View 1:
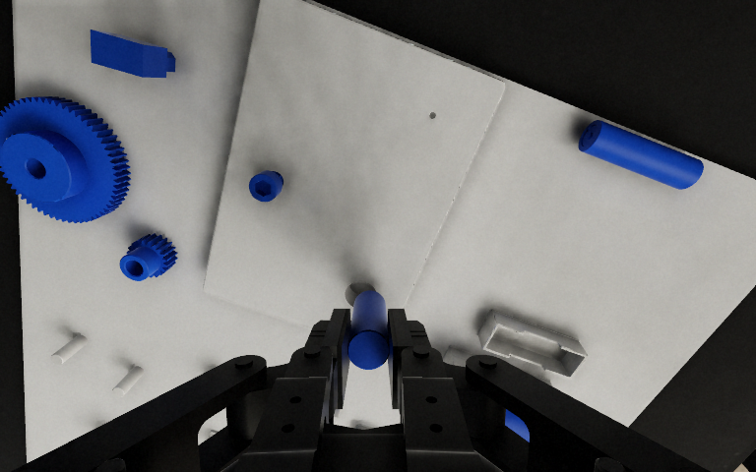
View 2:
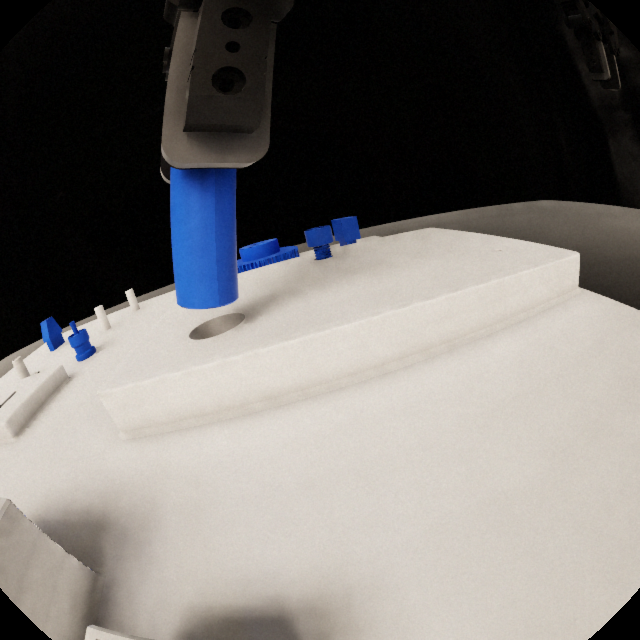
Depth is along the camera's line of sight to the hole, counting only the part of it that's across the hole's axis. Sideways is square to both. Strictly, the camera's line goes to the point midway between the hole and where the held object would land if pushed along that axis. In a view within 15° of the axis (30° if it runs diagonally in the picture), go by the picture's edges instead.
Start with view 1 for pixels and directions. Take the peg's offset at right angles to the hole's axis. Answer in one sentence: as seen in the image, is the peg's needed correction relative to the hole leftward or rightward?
Its needed correction is leftward.

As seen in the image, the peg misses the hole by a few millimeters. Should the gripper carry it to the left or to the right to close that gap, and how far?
To the left, 5.5 mm

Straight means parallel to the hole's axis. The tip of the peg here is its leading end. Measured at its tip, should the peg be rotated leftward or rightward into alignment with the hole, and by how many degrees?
Rightward, 2°

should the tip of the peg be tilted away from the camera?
no

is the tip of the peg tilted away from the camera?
yes

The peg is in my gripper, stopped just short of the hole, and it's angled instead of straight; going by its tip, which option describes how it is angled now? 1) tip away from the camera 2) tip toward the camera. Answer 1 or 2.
1
